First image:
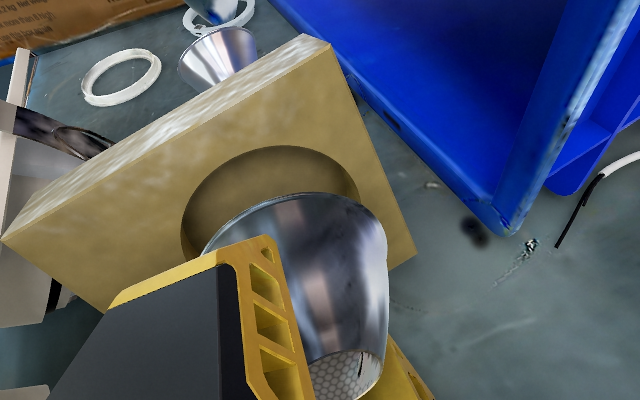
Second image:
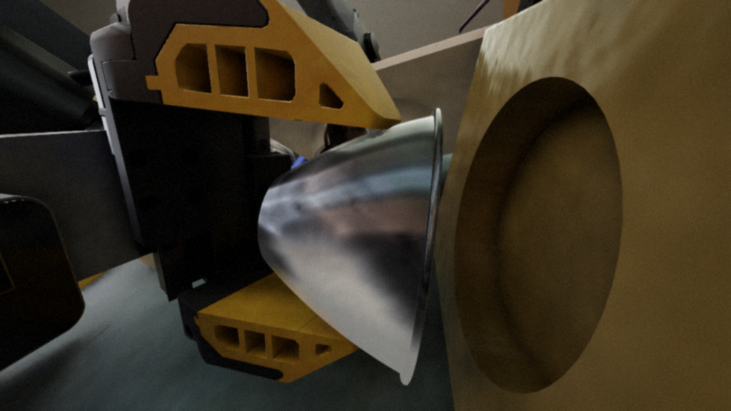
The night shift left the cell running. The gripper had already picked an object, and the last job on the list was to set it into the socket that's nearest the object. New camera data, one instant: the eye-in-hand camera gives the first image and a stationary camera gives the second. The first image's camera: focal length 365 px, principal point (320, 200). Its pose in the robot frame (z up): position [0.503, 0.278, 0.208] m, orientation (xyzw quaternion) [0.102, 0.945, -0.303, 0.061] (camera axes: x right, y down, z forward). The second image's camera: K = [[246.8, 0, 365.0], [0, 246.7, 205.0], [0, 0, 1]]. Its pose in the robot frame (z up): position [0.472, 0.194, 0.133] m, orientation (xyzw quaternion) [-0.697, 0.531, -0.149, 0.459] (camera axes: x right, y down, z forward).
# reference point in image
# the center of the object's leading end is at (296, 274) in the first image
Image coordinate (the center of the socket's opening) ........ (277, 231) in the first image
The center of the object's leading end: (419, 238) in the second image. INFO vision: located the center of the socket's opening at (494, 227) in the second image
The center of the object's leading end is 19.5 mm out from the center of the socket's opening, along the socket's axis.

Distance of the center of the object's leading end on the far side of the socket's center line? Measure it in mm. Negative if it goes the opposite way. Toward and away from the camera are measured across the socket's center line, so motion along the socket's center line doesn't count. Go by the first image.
8.4
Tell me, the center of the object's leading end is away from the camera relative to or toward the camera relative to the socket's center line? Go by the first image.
Away
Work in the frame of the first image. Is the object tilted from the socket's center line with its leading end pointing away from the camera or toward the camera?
Toward
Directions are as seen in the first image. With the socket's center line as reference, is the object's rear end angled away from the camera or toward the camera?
Away
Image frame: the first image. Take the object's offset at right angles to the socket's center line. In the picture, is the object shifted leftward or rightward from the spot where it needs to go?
It's shifted rightward.
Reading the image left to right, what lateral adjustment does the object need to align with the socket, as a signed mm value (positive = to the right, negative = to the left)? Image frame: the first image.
-0.8 mm
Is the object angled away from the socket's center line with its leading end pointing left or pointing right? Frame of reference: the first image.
Right
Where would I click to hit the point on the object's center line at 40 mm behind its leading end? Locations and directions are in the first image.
(328, 367)
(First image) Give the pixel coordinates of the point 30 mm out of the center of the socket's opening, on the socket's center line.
(295, 278)
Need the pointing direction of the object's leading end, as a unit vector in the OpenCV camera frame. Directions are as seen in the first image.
[-0.29, -0.54, 0.79]
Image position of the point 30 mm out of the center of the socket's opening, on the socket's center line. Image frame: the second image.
(389, 211)
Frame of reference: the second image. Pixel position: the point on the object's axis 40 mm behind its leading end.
(299, 221)
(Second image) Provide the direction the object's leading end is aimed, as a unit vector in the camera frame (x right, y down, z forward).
[0.98, 0.12, -0.16]
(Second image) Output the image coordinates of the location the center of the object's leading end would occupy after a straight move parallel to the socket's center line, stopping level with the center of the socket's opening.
(484, 248)
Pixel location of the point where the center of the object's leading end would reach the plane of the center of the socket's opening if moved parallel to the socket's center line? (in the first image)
(285, 245)
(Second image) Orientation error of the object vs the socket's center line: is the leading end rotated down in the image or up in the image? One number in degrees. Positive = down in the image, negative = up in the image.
-1
